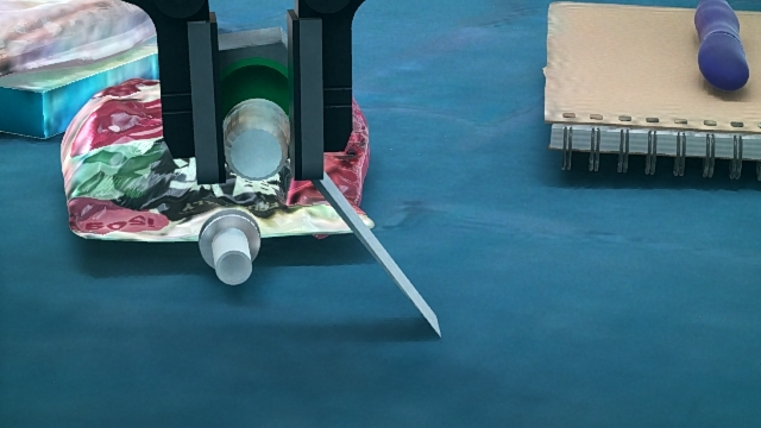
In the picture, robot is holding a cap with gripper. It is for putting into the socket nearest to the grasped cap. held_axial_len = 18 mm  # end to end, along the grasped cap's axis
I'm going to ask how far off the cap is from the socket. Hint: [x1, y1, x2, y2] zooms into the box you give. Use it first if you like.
[110, 10, 330, 230]
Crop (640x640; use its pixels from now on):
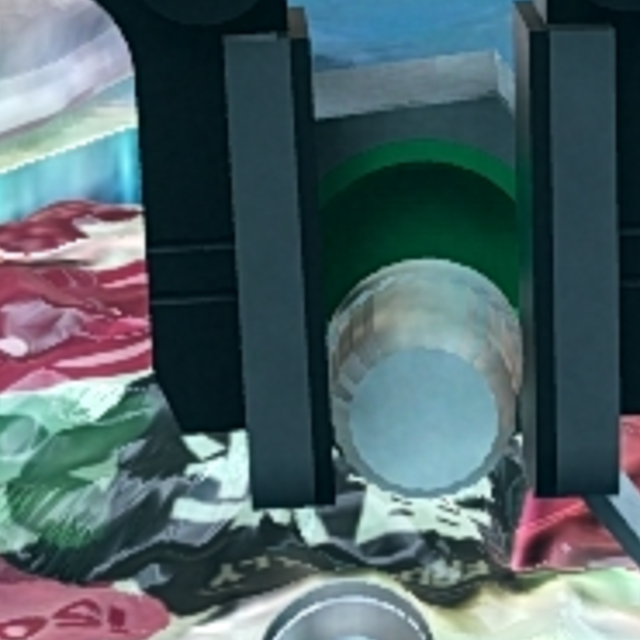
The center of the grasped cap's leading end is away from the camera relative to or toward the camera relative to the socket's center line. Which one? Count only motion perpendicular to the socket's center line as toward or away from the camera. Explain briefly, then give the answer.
Leading end at (423, 351), socket at (419, 277)
Gap along the axis ≈ 7.1 mm
Pushed straight in, it lands at (423, 327)
Its miss has a component of 49.9 px away from the camera
Scale that way ≈ 11.77 px/mm
Offset = 49.9 / 11.77 = 4.2 mm
Answer: Away
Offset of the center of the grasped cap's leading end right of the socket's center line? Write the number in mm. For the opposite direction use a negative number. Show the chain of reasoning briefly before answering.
Leading end at (423, 351), socket at (419, 277)
Gap along the axis ≈ 7.1 mm
Pushed straight in, it lands at (423, 327)
Its miss has a component of 3.3 px right
Scale that way ≈ 12.22 px/mm
Offset = 3.3 / 12.22 = 0.3 mm
Answer: 0.3
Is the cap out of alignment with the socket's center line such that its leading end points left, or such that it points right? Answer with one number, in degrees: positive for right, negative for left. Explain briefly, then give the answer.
Leading end at (423, 351)
10 mm back along its center line: (422, 388)
If it were straight, that would be at (424, 386)
The difference has a component of 1.6 px left
At about 12.63 px/mm, that's 1.6 / 12.63 = 0.1 mm
Its rear end leans asin(0.1 / 10) = 1° that way, so its leading end points right
Answer: 1
